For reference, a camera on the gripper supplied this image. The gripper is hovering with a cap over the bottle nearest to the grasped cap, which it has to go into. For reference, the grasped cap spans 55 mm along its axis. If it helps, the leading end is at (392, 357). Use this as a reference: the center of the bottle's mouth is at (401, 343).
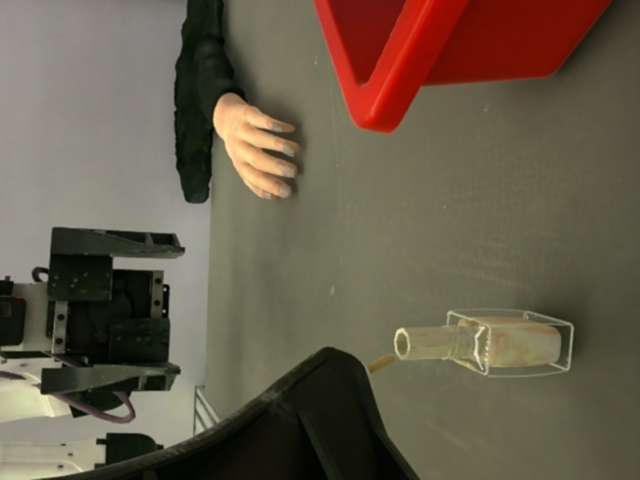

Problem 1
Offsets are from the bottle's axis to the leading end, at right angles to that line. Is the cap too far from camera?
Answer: Yes

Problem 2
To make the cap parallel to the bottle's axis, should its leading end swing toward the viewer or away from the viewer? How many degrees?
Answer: toward, 32°

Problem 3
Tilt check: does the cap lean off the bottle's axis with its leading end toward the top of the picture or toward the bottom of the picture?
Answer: up

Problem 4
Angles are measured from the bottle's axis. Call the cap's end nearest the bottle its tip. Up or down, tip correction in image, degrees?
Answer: Down 13°

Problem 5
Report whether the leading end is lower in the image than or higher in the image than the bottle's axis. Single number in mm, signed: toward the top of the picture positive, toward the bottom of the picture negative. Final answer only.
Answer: -4.3

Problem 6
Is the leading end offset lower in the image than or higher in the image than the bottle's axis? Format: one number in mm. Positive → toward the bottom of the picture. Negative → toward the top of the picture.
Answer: +4.3

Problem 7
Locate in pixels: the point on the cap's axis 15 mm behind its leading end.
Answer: (371, 368)

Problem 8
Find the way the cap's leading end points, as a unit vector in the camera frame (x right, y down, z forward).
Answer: [0.58, -0.09, 0.81]

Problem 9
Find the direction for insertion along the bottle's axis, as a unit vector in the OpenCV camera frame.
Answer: [0.93, 0.04, 0.35]

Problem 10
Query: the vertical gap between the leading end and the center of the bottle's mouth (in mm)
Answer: 2.5 mm

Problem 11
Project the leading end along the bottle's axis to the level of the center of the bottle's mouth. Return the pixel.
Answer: (399, 356)
